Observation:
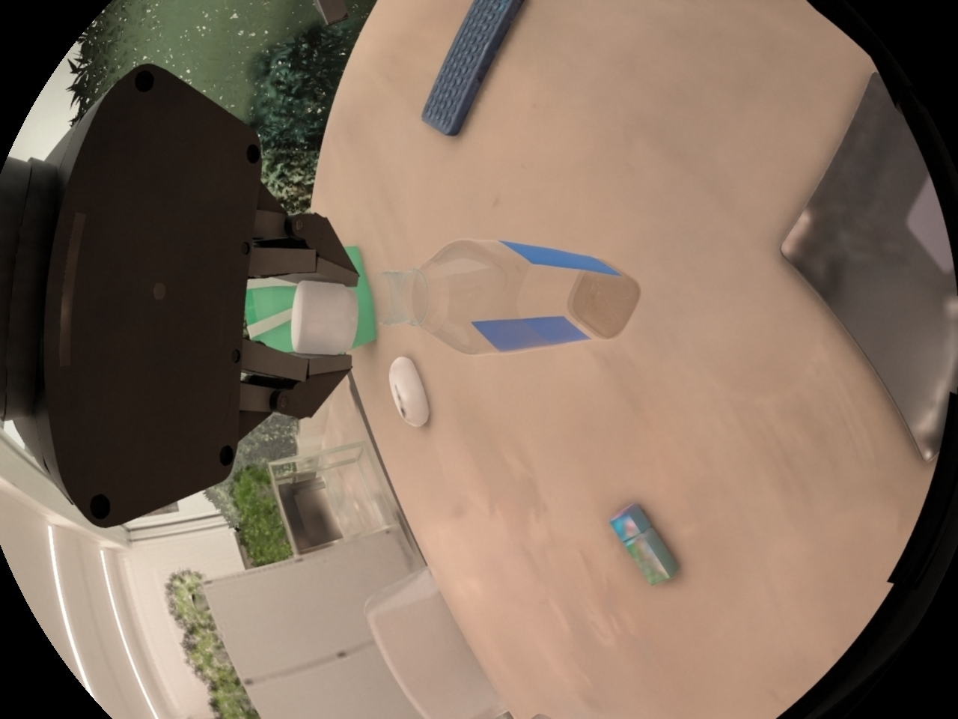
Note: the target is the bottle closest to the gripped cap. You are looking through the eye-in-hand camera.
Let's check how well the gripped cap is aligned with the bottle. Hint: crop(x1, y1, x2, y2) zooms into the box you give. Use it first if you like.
crop(230, 220, 410, 400)
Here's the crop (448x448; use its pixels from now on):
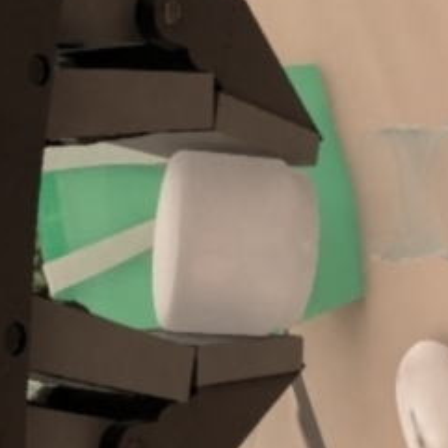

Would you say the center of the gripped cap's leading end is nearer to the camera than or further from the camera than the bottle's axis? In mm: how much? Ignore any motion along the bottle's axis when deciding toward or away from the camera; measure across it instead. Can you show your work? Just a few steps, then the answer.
Leading end at (293, 248), bottle at (382, 194)
Gap along the axis ≈ 18.5 mm
Pushed straight on, it lands at (383, 242)
Its miss has a component of 0.6 px further from the camera
Scale that way ≈ 2.07 px/mm
Offset = 0.6 / 2.07 = 0.3 mm
Answer: further, 0.3 mm

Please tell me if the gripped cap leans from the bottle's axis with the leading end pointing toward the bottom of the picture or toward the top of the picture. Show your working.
Leading end at (293, 248)
20 mm back along its center line: (189, 241)
If it were straight, that would be at (189, 257)
The difference has a component of 16.1 px toward the top of the picture
At about 5.71 px/mm, that's 16.1 / 5.71 = 2.8 mm
Its back end leans asin(2.8 / 20) = 8° that way, so its leading end points toward the bottom of the picture
Answer: down
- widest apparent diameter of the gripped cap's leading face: 159 px
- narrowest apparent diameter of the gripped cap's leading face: 46 px
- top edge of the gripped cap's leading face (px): (301, 169)
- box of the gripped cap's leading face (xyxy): [271, 169, 319, 328]
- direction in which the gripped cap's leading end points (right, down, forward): [0.78, 0.03, 0.63]
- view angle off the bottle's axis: 66°
